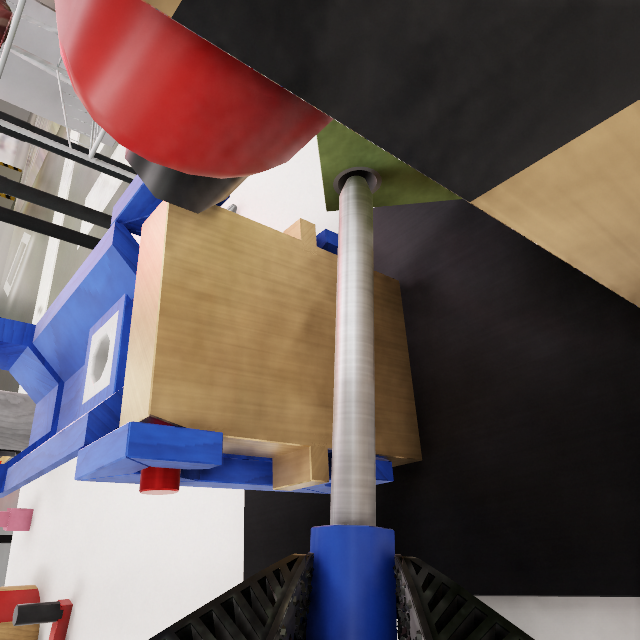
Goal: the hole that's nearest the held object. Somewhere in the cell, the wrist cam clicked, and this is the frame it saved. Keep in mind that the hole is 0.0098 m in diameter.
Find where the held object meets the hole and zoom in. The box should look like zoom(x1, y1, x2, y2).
zoom(260, 100, 430, 270)
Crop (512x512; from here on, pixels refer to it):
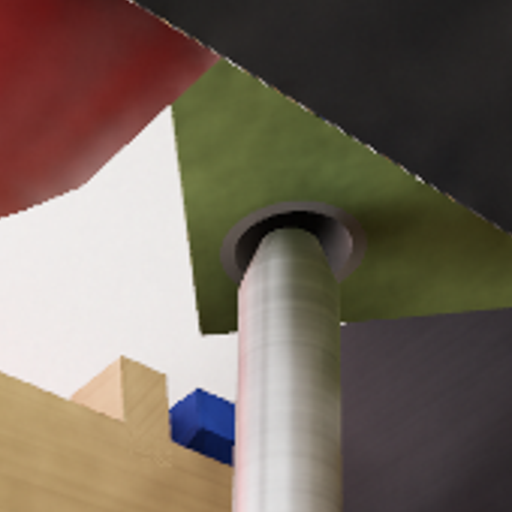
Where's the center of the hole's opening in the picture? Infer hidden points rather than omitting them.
[293, 250]
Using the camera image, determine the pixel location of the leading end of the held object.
[289, 246]
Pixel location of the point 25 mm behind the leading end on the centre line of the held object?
[287, 505]
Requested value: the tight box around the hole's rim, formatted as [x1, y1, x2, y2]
[234, 210, 352, 288]
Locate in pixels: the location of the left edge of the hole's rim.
[234, 257]
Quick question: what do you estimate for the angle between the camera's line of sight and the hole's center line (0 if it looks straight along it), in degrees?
50.9 degrees
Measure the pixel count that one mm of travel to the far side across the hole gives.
7.8
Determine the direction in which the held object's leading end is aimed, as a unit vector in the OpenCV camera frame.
[0.04, -0.88, 0.47]
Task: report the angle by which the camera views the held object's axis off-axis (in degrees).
47.2 degrees
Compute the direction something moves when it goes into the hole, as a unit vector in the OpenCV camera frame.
[-0.05, -0.91, 0.42]
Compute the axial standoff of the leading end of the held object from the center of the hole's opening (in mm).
2.7 mm
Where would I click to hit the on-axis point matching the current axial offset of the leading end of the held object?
[295, 276]
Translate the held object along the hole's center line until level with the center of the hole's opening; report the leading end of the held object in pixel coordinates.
[287, 220]
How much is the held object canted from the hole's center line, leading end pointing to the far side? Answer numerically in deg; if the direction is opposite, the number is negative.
3.7
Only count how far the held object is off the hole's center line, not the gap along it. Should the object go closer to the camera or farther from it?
Farther
